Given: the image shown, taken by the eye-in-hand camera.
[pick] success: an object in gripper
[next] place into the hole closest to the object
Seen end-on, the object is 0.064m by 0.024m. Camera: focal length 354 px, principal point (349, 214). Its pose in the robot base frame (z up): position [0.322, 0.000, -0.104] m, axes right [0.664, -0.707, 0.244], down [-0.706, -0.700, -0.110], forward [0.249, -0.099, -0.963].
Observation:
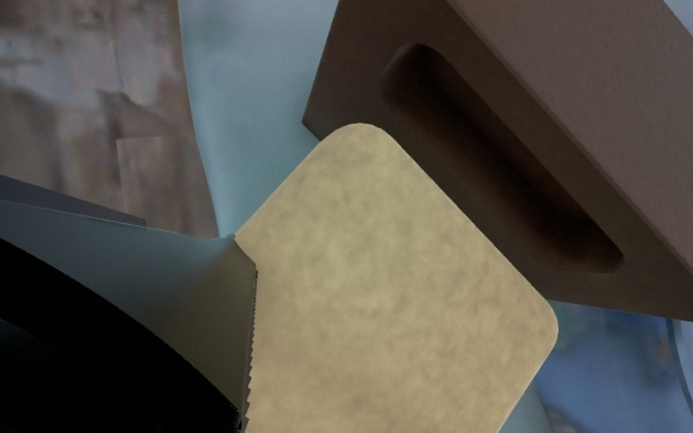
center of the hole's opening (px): (491, 171)
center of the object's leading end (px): (455, 221)
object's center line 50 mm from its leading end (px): (300, 421)
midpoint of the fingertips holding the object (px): (330, 346)
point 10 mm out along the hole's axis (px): (465, 202)
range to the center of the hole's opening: 8.6 cm

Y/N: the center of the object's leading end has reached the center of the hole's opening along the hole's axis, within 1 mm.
no
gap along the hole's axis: 14.8 mm
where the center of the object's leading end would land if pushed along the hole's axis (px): (494, 174)

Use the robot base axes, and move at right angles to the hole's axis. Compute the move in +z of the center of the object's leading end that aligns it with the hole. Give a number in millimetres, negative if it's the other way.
-0.2

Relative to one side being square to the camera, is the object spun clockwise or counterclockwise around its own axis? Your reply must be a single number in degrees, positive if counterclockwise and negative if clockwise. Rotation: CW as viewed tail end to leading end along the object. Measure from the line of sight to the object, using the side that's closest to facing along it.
-29

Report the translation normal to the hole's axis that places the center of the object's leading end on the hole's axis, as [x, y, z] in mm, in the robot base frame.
[0.0, 0.8, -0.2]

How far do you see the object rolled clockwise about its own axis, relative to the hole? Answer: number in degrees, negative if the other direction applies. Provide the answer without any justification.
8

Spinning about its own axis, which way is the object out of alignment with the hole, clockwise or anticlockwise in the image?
It's out clockwise.

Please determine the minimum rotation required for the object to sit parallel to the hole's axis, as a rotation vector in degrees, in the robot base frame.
[0, 3, -3]

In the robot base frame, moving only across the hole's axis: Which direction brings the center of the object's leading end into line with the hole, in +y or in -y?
+y

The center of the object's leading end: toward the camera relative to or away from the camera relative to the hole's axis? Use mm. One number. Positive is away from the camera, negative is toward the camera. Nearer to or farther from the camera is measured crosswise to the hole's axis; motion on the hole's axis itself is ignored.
0.1

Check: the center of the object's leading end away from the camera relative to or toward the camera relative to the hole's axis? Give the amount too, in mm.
away, 0.1 mm
